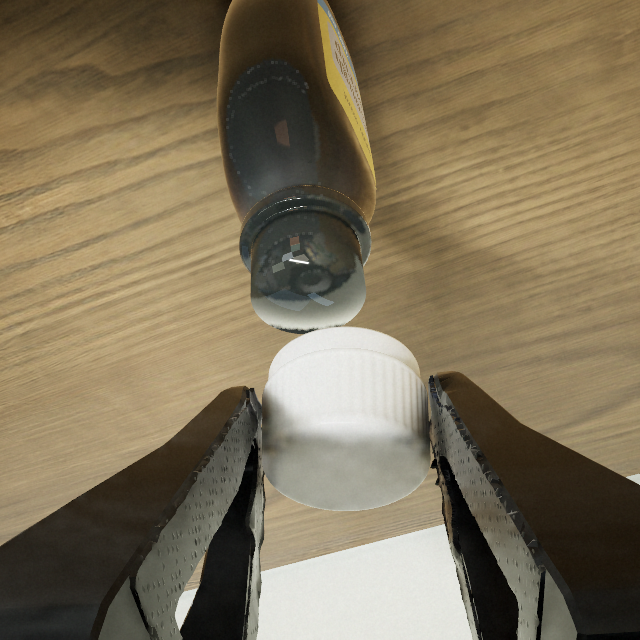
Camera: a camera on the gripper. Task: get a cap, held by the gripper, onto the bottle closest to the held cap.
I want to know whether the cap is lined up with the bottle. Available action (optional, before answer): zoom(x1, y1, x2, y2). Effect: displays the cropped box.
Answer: zoom(160, 230, 470, 540)
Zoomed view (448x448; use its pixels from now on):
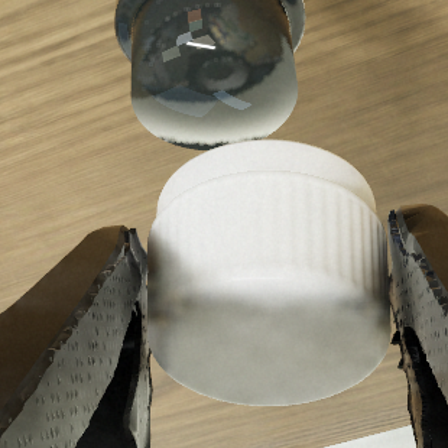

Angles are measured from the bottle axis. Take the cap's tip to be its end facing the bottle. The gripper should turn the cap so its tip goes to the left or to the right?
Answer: So the tip goes to the left.

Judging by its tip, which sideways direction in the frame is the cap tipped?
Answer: Right

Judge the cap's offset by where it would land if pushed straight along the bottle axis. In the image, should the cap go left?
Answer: Yes

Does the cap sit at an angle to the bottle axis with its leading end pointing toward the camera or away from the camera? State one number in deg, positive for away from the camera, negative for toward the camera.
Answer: 1

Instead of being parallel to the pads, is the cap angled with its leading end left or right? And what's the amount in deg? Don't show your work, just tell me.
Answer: Right, 1°

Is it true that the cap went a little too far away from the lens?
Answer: Yes

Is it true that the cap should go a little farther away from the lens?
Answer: No
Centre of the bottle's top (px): (214, 96)
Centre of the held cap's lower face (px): (266, 211)
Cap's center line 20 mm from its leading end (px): (268, 341)
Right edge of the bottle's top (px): (298, 89)
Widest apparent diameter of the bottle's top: 169 px
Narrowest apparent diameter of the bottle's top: 116 px
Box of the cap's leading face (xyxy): [158, 137, 375, 275]
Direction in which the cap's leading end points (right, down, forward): [0.01, -0.72, 0.69]
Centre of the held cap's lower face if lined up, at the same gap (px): (221, 202)
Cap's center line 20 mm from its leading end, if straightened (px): (278, 342)
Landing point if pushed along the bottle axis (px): (255, 105)
